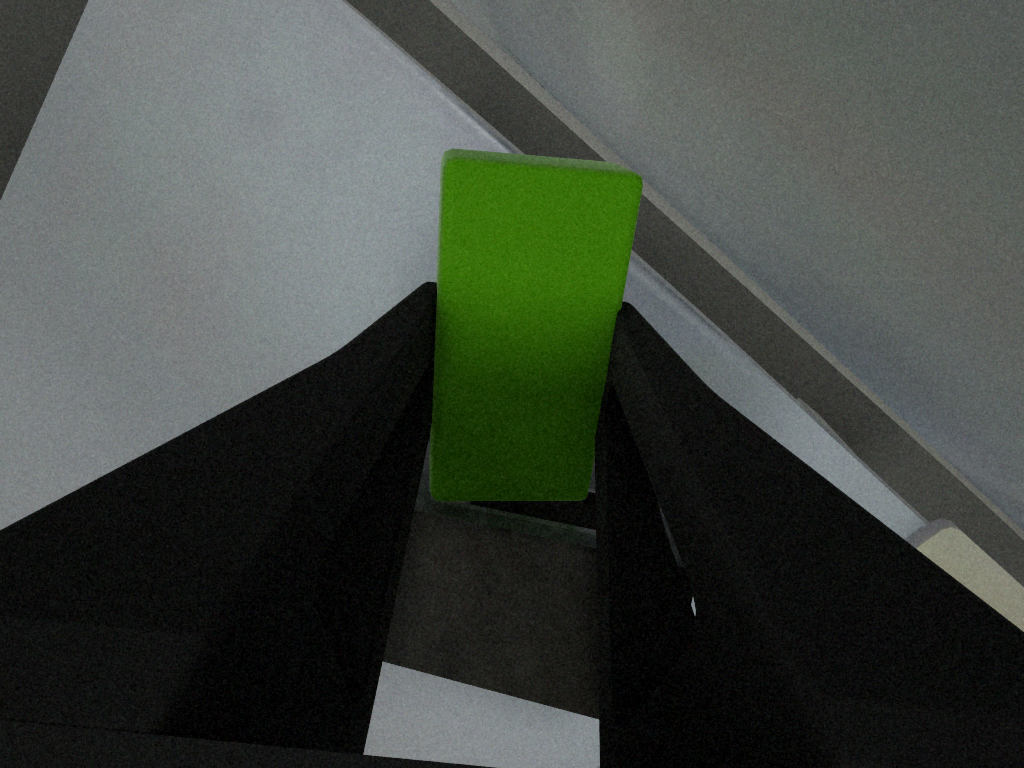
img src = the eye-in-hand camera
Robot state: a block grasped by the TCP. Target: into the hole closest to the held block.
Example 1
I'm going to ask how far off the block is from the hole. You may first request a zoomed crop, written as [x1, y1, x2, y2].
[250, 30, 820, 600]
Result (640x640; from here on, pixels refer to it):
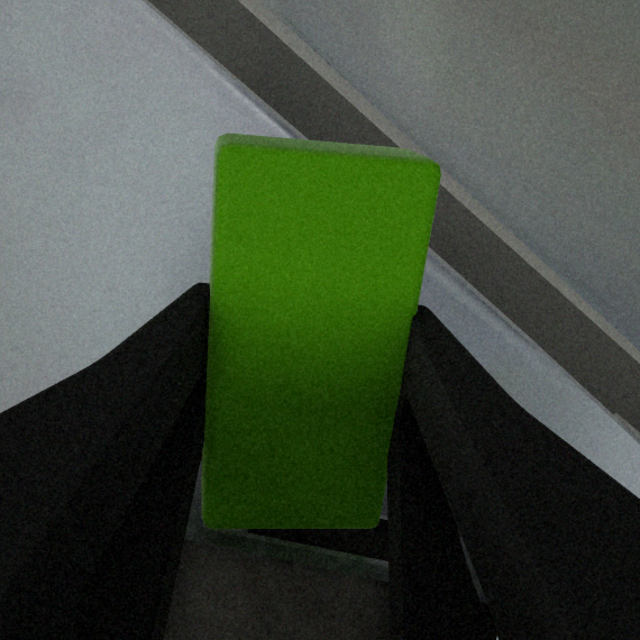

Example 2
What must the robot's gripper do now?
Tilt the block's rear end 11 deg further from the camera, pivoting on its leading end. Turn it 22 deg clockwise, as seen from its rear end. Move the block 5.8 mm to the right. Then slide it straight in.

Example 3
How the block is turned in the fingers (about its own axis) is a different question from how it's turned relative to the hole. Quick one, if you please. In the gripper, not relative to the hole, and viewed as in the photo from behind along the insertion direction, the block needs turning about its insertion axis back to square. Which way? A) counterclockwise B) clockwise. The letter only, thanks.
B
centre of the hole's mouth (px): (319, 525)
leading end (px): (287, 506)
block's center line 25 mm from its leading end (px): (301, 372)
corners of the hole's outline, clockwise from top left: (249, 493), (411, 524), (403, 564), (220, 527)
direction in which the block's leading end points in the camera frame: [-0.09, 0.90, 0.43]
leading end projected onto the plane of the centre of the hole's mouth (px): (286, 521)
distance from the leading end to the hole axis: 5.8 mm
